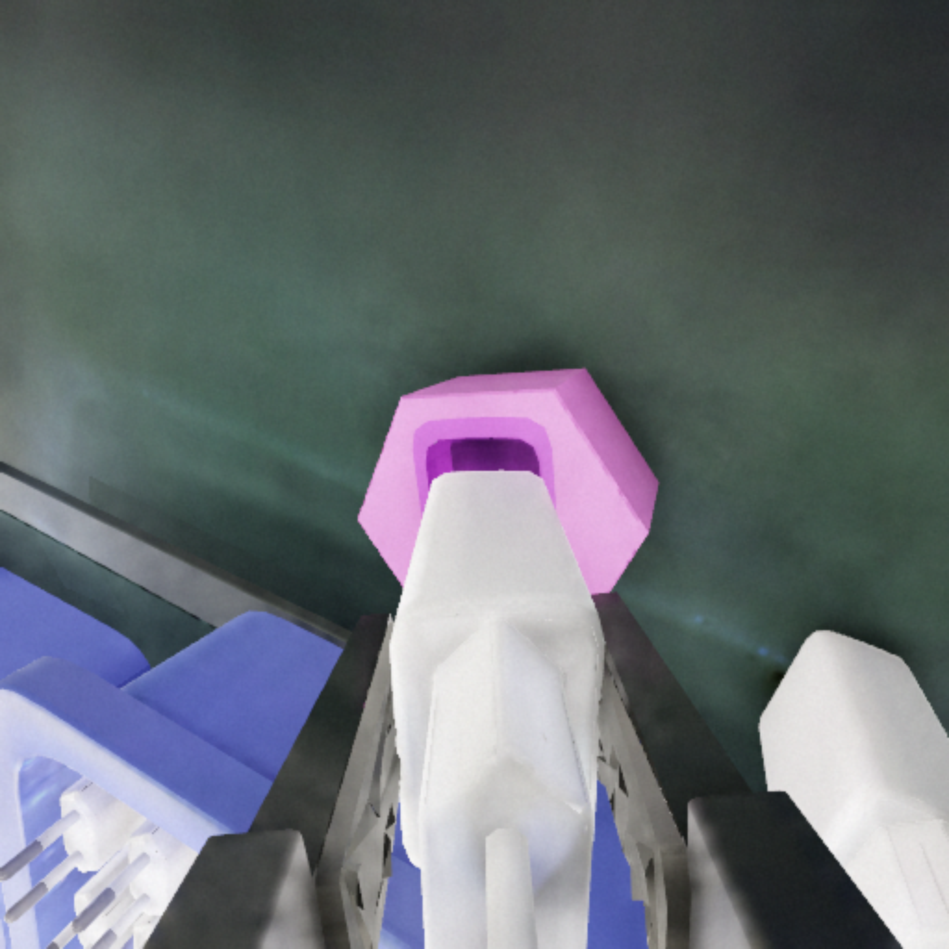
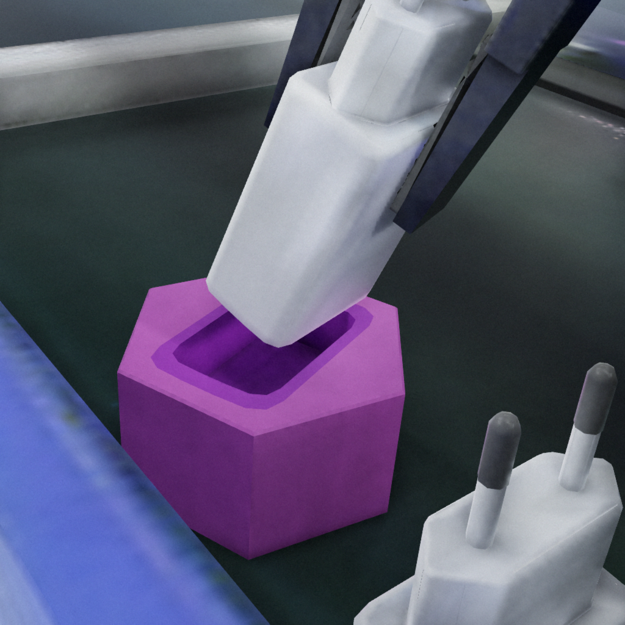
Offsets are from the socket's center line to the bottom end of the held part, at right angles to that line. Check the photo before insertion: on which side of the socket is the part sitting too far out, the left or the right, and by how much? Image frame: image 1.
The right, 6.1 mm

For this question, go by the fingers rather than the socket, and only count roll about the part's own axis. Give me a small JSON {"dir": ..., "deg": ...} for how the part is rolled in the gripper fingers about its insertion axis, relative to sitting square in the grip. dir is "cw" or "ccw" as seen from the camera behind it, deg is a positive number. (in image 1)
{"dir": "cw", "deg": 5}

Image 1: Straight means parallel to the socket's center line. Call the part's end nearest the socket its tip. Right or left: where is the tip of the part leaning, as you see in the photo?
left

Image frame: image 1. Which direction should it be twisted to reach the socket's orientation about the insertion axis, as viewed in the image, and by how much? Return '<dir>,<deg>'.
counterclockwise,5

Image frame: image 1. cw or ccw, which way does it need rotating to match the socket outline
ccw
